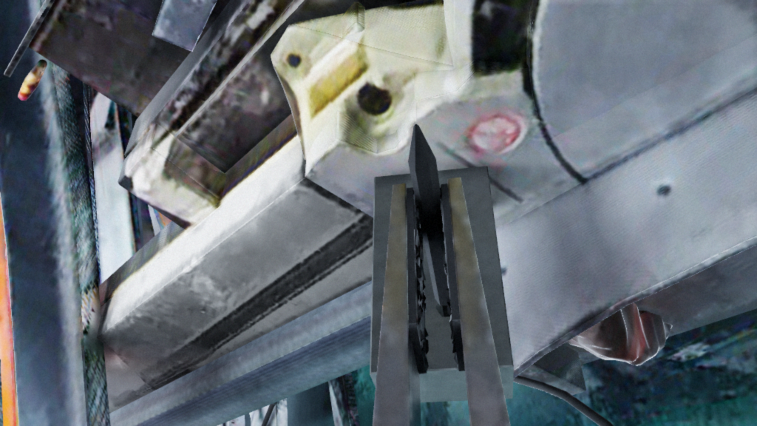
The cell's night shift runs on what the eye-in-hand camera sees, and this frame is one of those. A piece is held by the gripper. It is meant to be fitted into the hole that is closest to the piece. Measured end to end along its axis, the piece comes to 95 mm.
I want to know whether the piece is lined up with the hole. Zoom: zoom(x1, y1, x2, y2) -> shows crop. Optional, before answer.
zoom(390, 230, 520, 360)
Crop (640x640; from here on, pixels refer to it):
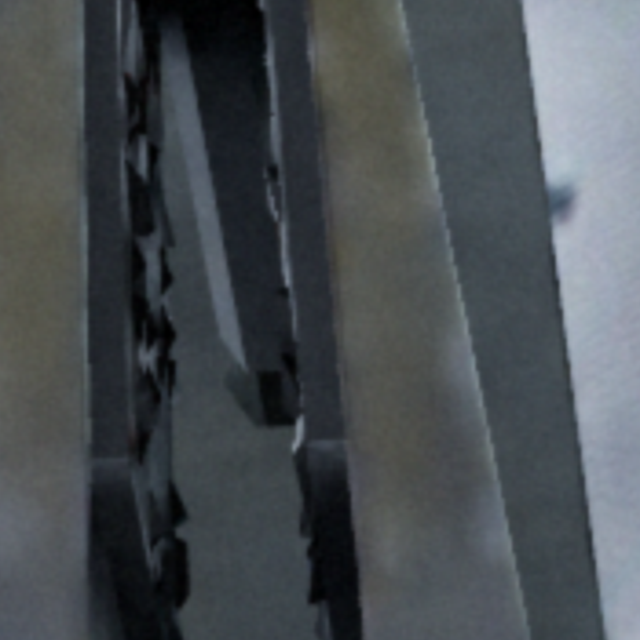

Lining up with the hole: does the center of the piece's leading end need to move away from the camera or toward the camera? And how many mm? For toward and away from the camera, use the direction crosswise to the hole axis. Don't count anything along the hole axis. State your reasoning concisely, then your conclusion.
Leading end at [270, 334], hole at [283, 377]
Gap along the axis ≈ 13.3 mm
Pushed straight in, it lands at [282, 414]
Its miss has a component of 36.6 px toward the camera
Scale that way ≈ 10.86 px/mm
Offset = 36.6 / 10.86 = 3.4 mm
Answer: 3.4 mm away

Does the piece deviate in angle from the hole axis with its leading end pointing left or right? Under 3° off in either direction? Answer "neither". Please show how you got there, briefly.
Leading end at [270, 334]
30 mm back along its center line: [236, 134]
If it were straight, that would be at [237, 127]
The difference has a component of 2.3 px left
At about 14.3 px/mm, that's 2.3 / 14.3 = 0.2 mm
Its rear end leans asin(0.2 / 30) = 0° that way
Answer: neither

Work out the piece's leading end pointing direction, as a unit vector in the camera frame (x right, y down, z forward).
[0.17, 0.58, 0.79]

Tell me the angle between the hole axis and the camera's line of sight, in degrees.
28

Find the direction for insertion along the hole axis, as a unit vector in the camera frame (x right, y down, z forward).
[0.16, 0.60, 0.78]

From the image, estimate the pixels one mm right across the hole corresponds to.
12.2

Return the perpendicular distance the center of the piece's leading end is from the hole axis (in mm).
3.4

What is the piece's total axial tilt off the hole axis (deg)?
1
